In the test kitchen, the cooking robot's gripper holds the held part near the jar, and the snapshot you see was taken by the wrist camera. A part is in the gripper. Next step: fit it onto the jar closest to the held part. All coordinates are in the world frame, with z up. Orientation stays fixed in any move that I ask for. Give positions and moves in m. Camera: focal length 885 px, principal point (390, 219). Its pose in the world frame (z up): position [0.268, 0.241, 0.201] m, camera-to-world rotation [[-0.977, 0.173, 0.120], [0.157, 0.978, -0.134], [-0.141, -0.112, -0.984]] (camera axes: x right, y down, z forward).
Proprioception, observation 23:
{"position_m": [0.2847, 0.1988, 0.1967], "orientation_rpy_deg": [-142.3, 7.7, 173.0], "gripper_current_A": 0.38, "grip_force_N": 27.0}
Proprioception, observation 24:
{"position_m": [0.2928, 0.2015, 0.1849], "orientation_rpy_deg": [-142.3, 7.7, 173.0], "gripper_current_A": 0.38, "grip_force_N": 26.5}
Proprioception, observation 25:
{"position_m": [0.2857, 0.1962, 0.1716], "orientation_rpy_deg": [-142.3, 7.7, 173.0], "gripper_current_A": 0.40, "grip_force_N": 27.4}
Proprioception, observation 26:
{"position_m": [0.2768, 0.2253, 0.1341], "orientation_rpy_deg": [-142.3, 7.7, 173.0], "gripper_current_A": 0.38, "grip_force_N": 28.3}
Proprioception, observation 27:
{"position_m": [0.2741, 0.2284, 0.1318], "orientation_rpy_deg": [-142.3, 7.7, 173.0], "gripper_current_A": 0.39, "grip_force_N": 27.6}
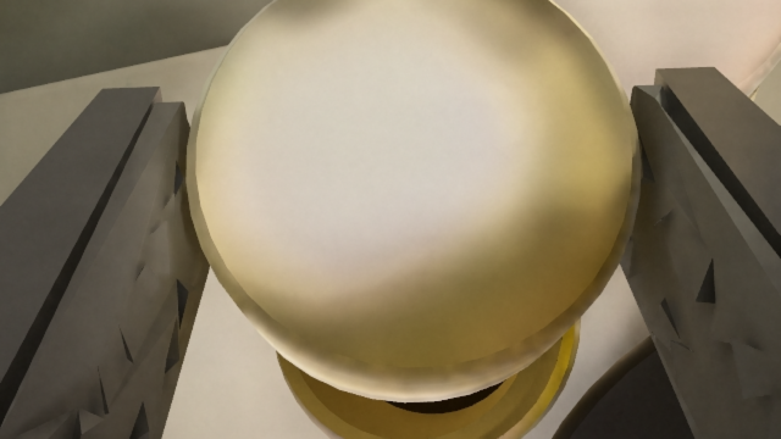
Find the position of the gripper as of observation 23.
[0.2847, 0.1988, 0.1967]
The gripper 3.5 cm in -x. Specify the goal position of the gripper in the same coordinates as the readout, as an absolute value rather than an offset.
[0.2391, 0.2284, 0.1318]
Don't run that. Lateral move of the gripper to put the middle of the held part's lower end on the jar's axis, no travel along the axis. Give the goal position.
[0.2772, 0.2367, 0.1318]
